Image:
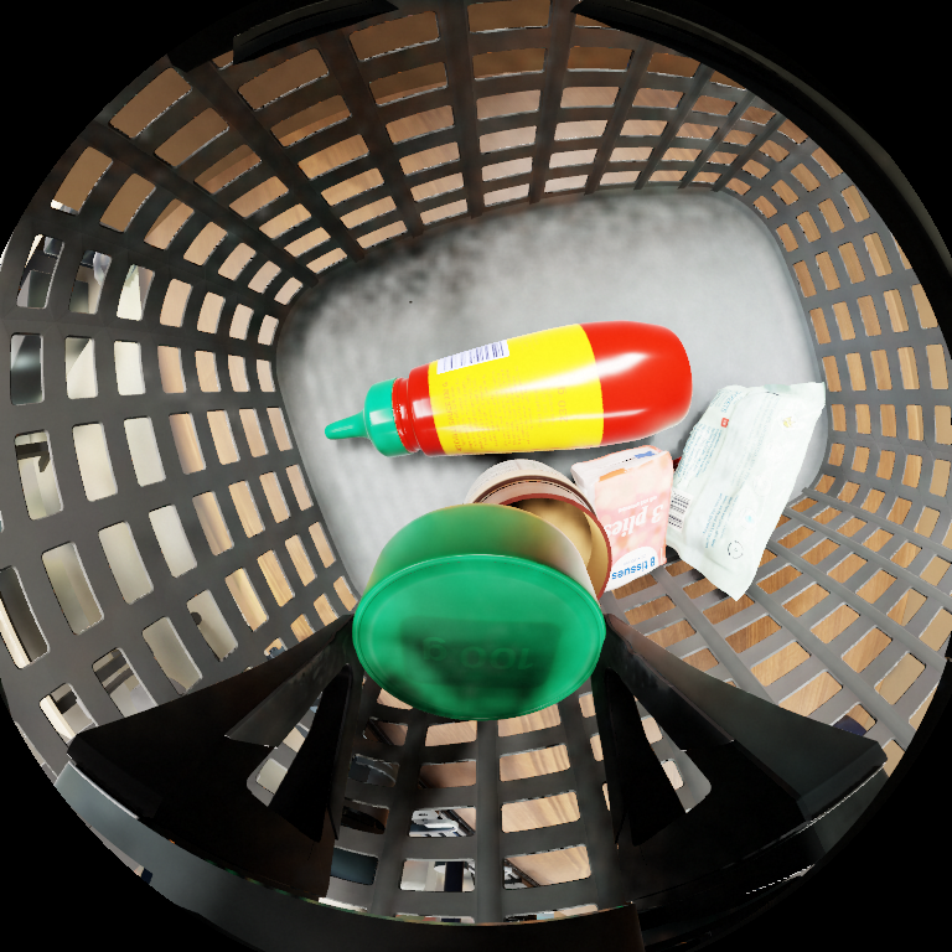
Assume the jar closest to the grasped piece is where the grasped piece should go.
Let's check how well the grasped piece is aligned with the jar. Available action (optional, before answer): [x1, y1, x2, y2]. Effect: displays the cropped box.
[260, 430, 750, 920]
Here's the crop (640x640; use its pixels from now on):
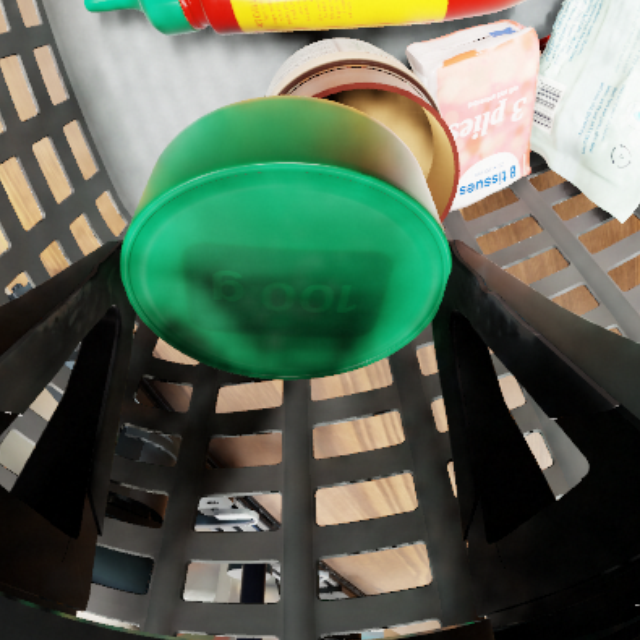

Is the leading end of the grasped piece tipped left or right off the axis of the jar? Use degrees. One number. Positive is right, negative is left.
1

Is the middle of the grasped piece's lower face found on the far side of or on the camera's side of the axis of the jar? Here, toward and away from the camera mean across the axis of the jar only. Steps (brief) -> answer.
Leading end at (286, 222), jar at (361, 183)
Gap along the axis ≈ 23.8 mm
Pushed straight on, it lands at (289, 182)
Its miss has a component of 10.3 px towards the camera
Scale that way ≈ 3.18 px/mm
Offset = 10.3 / 3.18 = 3.2 mm
So: Camera's side

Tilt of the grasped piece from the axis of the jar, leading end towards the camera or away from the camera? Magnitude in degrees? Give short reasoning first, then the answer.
Leading end at (286, 222)
20 mm back along its center line: (285, 284)
If it were straight, that would be at (284, 270)
The difference has a component of 16.1 px away from the camera
At about 3.94 px/mm, that's 16.1 / 3.94 = 4.1 mm
Its back end leans asin(4.1 / 20) = 12° that way, so its leading end points towards the camera
So: Towards, 12 degrees
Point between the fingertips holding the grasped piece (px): (285, 268)
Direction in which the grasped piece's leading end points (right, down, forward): [0.02, -0.36, 0.93]
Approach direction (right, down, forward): [0.03, -0.16, 0.99]
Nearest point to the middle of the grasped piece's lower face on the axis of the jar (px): (373, 223)
